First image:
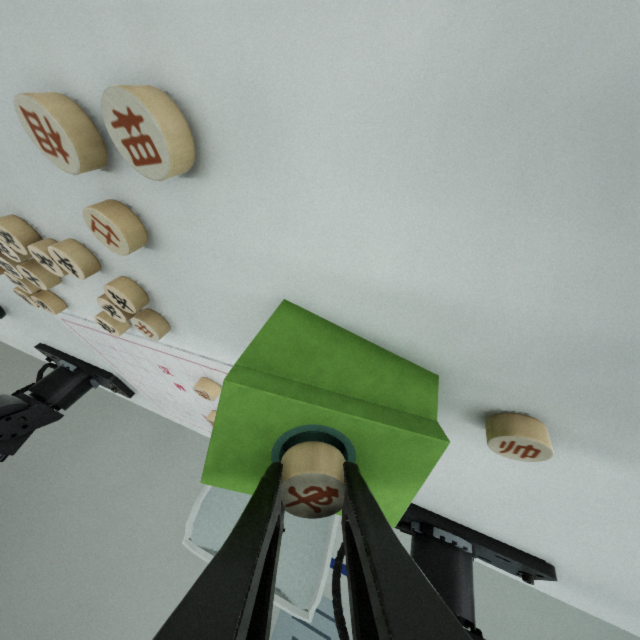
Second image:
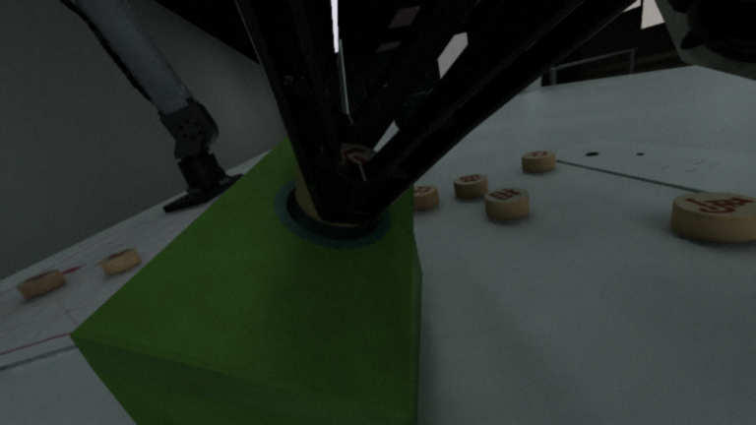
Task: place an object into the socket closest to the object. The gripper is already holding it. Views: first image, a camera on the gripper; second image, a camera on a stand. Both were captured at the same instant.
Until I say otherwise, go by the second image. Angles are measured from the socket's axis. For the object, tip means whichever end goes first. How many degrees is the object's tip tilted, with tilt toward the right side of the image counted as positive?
4°
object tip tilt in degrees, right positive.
4
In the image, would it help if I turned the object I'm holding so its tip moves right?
No
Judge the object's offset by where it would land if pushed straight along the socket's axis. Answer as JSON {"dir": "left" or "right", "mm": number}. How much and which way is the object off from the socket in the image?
{"dir": "right", "mm": 0.9}
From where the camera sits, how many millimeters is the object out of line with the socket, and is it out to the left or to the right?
0.9 mm, to the right
